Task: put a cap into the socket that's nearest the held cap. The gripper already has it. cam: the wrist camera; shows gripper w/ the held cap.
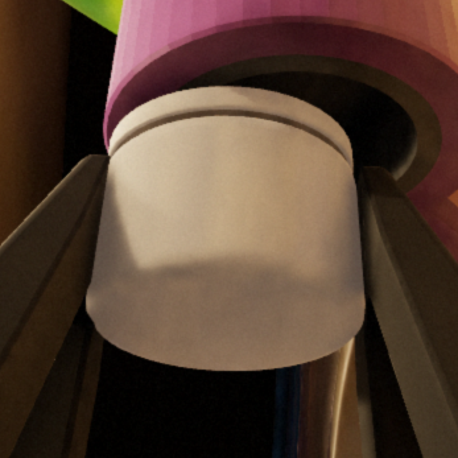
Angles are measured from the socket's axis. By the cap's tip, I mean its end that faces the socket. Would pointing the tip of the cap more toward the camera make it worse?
Yes
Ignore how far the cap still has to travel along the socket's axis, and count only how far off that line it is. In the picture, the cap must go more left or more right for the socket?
More right
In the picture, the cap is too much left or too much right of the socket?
Too much left
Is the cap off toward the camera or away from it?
toward
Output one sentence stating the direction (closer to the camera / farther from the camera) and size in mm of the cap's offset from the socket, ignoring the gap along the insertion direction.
The cap is 2.0 mm closer to the camera.
